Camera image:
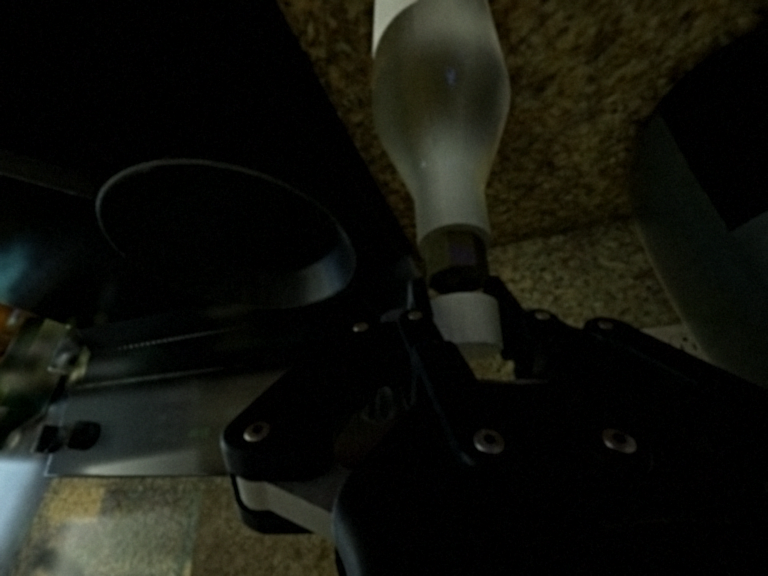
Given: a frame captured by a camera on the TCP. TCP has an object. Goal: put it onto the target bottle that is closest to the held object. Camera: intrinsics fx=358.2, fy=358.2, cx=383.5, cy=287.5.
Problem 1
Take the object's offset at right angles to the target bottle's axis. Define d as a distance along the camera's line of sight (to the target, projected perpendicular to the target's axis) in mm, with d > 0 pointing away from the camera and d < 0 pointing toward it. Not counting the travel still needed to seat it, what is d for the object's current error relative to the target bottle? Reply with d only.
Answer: 11.3
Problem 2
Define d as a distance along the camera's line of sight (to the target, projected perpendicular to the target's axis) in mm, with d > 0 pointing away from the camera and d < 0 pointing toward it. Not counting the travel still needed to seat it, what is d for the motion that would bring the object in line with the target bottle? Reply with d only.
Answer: -11.3
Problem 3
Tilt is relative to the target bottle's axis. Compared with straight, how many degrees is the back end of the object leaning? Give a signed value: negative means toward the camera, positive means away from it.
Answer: +5°
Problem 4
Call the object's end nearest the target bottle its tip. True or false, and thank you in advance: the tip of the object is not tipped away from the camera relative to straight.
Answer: True
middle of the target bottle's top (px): [457, 281]
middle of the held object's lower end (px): [459, 307]
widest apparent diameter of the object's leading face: 75 px
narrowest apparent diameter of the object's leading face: 27 px
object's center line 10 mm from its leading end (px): [462, 330]
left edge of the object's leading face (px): [423, 311]
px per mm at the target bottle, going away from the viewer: 1.3
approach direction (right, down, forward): [0.01, -0.87, 0.50]
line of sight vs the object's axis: 68 deg
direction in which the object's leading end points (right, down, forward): [-0.01, -0.90, 0.43]
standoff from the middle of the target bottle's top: 6.3 mm
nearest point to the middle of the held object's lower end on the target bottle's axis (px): [459, 295]
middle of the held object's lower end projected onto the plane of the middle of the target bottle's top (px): [458, 294]
